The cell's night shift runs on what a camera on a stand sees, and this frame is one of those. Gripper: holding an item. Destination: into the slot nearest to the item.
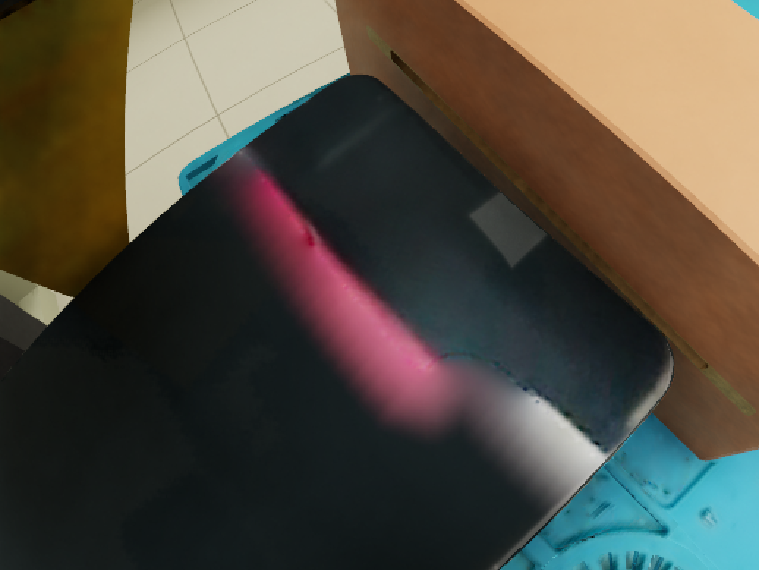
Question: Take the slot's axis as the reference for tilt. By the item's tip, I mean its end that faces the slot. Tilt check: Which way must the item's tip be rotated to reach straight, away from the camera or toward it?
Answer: The tip must be rotated 2° away from the camera.
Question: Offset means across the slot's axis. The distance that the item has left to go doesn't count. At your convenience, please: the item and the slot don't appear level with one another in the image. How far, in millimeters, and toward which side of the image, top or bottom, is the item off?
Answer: Toward the top, 1 mm
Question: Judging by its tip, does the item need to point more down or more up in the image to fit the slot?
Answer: down
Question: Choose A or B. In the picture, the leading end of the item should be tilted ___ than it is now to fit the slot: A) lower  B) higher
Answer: A
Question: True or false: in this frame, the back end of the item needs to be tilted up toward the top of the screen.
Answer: True
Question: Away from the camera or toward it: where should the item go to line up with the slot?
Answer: Toward it
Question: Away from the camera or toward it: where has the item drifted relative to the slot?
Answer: Away from it
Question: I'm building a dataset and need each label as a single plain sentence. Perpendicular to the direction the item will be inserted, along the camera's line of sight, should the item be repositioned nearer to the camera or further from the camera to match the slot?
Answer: It should be repositioned nearer to the camera.
